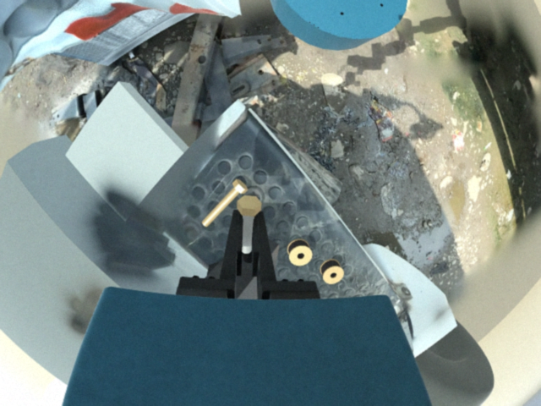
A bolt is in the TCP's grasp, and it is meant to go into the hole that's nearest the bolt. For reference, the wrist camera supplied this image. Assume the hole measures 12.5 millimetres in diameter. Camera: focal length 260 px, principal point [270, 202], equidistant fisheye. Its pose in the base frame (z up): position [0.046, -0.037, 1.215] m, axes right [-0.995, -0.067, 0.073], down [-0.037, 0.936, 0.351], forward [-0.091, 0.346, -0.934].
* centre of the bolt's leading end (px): [246, 250]
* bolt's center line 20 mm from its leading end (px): [247, 231]
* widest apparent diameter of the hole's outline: 15 px
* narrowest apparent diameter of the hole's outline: 11 px
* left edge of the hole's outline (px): [241, 257]
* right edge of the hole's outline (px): [256, 257]
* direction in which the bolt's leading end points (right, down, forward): [-0.10, 0.79, 0.60]
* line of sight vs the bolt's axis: 42°
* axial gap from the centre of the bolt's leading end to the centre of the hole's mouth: 20.4 mm
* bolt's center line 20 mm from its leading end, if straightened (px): [246, 231]
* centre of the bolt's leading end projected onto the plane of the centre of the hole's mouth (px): [245, 266]
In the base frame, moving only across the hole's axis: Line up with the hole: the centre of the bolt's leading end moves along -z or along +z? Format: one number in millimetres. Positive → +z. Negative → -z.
-9.5
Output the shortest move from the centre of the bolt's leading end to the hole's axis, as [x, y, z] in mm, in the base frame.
[-2.8, -3.0, -9.5]
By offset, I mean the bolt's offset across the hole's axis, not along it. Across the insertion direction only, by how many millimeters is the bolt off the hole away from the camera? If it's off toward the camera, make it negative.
-10.0 mm
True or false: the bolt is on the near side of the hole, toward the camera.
True
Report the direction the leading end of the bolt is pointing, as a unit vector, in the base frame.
[0.02, 0.96, -0.29]
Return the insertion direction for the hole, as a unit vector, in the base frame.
[0.00, 0.95, -0.30]
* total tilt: 1°
